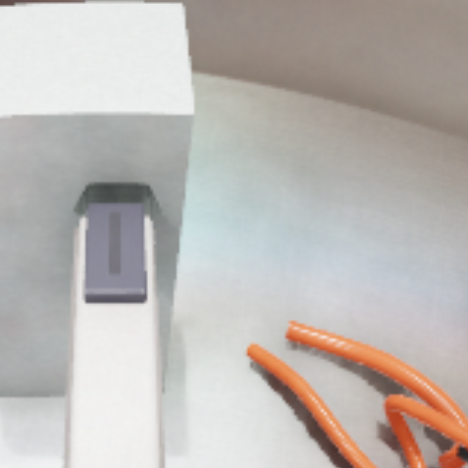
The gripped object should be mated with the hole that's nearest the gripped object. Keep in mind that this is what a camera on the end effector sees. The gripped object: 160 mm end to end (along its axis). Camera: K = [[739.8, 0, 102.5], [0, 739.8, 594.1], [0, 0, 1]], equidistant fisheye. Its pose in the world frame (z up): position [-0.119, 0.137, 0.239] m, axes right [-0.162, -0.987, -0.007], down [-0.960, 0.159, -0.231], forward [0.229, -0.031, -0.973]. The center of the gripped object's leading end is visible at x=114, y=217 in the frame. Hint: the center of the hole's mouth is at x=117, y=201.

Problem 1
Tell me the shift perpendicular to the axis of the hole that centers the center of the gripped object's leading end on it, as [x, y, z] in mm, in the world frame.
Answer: [-0.1, -0.5, 0.3]

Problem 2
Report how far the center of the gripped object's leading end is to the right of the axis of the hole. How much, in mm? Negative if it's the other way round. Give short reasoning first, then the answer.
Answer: Leading end at x=114, y=217, hole at x=117, y=201
Gap along the axis ≈ 4.8 mm
Pushed straight in, it lands at x=114, y=202
Its miss has a component of 2.6 px to the left
Scale that way ≈ 4.65 px/mm
Offset = 2.6 / 4.65 = 0.6 mm
Final answer: -0.6

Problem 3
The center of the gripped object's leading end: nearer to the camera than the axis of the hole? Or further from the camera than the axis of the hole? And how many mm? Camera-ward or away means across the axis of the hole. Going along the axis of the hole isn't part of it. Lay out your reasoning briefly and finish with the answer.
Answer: Leading end at x=114, y=217, hole at x=117, y=201
Gap along the axis ≈ 4.8 mm
Pushed straight in, it lands at x=114, y=202
Its miss has a component of 0.9 px further from the camera
Scale that way ≈ 3.07 px/mm
Offset = 0.9 / 3.07 = 0.3 mm
Final answer: further, 0.3 mm

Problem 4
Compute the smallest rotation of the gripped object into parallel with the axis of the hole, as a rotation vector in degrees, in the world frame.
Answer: [-1, -8, 0]

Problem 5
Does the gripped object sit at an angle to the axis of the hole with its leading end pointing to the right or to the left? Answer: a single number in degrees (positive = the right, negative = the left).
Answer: 0

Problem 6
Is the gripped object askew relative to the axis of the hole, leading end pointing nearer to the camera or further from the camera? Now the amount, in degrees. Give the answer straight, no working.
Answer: further, 8°

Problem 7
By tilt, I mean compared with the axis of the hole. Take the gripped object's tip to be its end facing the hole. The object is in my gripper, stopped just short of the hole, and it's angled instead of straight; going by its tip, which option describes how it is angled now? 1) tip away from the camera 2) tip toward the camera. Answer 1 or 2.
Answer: 1

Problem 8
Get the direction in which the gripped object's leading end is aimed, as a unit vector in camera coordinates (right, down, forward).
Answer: [0.01, -0.93, 0.37]

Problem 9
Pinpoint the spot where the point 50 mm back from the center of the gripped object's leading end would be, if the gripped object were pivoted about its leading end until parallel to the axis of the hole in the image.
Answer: x=112, y=422
